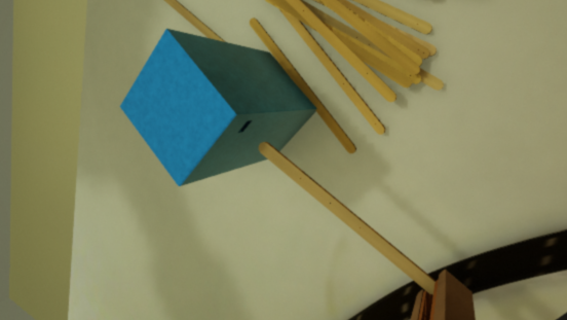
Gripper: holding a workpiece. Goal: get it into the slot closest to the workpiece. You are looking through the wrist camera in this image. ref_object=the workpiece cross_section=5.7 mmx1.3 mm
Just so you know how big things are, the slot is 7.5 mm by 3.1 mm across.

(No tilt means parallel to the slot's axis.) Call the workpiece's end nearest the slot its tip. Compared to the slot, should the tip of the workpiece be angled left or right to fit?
Right.
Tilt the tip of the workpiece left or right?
Right
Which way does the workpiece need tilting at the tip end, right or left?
Right
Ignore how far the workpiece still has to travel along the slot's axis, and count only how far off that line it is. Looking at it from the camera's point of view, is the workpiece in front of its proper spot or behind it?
behind
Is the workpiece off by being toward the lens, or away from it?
Away from the lens, 4.1 mm.
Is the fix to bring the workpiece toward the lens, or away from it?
Toward the lens, 4.1 mm.
